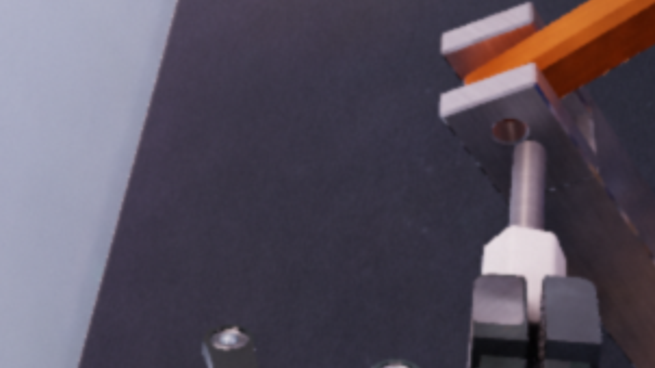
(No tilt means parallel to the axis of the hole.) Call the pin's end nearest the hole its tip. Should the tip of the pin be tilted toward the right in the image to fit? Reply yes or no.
no

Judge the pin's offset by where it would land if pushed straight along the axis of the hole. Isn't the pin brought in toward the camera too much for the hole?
No

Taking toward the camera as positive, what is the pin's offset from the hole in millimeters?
-2.0 mm

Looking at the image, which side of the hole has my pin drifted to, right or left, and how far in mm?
Right, 3.7 mm

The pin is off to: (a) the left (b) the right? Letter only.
b

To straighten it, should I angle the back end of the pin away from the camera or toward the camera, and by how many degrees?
Away from the camera, 11 degrees

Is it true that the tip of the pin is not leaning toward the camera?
Yes

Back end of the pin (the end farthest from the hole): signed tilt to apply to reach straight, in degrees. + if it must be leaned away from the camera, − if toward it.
11°
